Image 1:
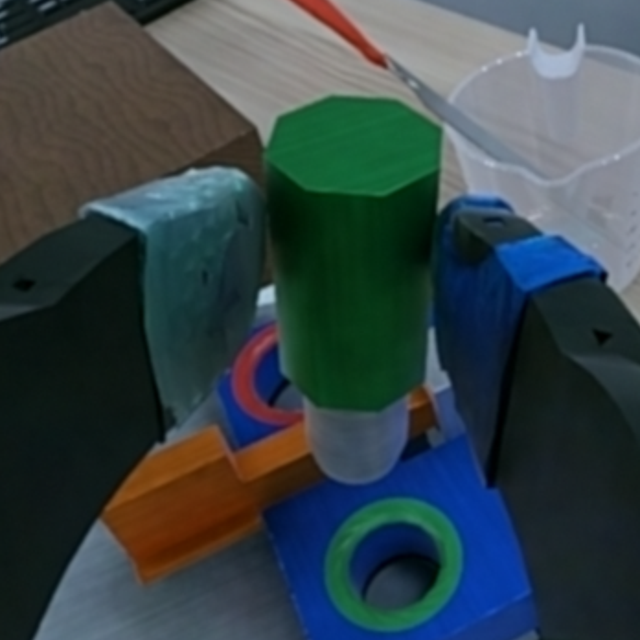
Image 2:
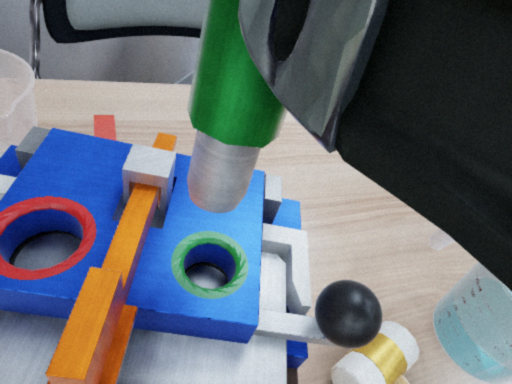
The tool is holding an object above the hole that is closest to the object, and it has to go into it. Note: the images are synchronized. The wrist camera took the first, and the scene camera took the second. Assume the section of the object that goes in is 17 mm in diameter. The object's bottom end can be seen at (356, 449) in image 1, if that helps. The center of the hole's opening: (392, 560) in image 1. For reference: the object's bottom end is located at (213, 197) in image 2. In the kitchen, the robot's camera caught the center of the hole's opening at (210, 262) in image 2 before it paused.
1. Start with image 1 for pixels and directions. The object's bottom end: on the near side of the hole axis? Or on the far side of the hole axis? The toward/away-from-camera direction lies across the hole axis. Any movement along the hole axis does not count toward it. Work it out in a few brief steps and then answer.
Image 1: bottom at (356, 449), hole at (392, 560)
Image 2: bottom at (213, 197), hole at (210, 262)
Let g be the gap along the axis, d the offset away from image 1's camera, and s the offset to the right in image 1
s ≈ 0.9 mm
In image 1 it looks 19.1 mm out along the axis: 0.49 g + 0.87 d = 19.1
In image 2 it looks -4.0 mm across the axis (right is positive): -1.0 d - 0.02 s = -4.0
Solving: g = 31.9 mm, d = 4.0 mm
=> far side
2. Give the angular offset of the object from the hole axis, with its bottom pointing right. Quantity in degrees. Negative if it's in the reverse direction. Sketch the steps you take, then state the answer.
Bottom at (356, 449)
50 mm back along its center line: (355, 223)
If it were straight, that would be at (280, 240)
The difference has a component of 77.1 px right
At about 7.41 px/mm, that's 77.1 / 7.41 = 10.4 mm
Its top leans asin(10.4 / 50) = 12° that way, so its bottom points left
=> -12
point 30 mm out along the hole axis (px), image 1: (361, 476)
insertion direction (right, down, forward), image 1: [0.17, 0.72, 0.67]
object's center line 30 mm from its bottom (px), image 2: (239, 100)
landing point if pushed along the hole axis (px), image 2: (200, 257)
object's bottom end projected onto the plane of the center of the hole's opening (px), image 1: (390, 541)
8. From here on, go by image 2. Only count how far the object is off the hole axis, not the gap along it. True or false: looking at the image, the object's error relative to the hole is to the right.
False
